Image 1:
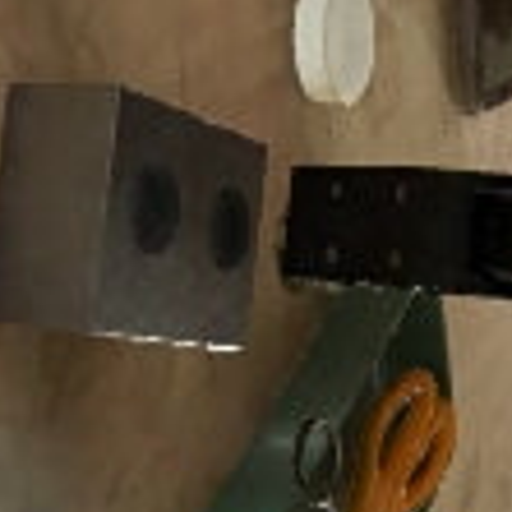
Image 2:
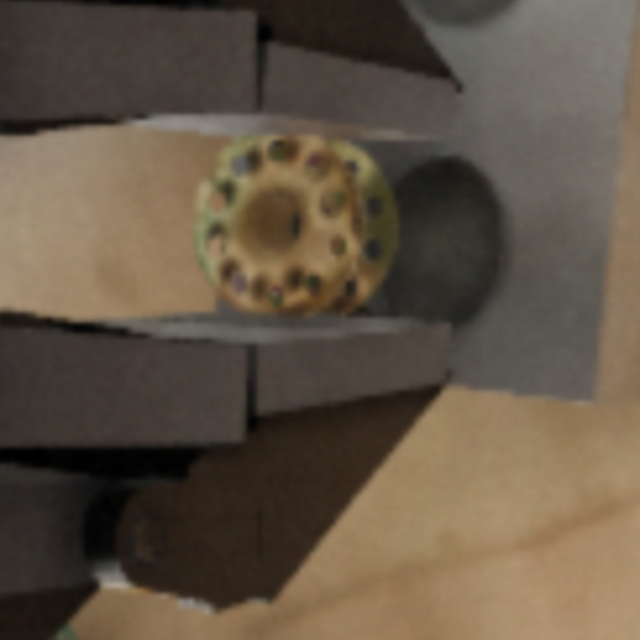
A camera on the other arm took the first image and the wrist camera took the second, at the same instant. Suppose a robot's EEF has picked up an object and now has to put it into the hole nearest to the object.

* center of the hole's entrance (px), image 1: (230, 228)
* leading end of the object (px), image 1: (289, 254)
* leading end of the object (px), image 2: (316, 228)
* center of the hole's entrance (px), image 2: (424, 243)
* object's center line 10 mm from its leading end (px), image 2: (281, 227)
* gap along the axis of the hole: 17.2 mm
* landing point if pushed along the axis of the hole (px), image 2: (386, 238)
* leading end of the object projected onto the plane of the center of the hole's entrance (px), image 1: (227, 249)

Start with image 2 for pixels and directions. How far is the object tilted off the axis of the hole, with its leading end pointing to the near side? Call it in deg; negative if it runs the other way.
-9

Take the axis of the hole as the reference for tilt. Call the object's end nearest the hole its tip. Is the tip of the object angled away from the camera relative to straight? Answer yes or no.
yes

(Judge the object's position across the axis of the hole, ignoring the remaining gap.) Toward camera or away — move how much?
5.3 mm toward the camera.

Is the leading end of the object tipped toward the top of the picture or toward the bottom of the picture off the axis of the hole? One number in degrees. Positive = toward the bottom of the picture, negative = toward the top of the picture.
-3

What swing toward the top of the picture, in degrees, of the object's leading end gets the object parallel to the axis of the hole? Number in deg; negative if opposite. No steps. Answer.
-3

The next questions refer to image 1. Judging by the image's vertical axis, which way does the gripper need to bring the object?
Up

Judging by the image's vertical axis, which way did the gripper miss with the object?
Down
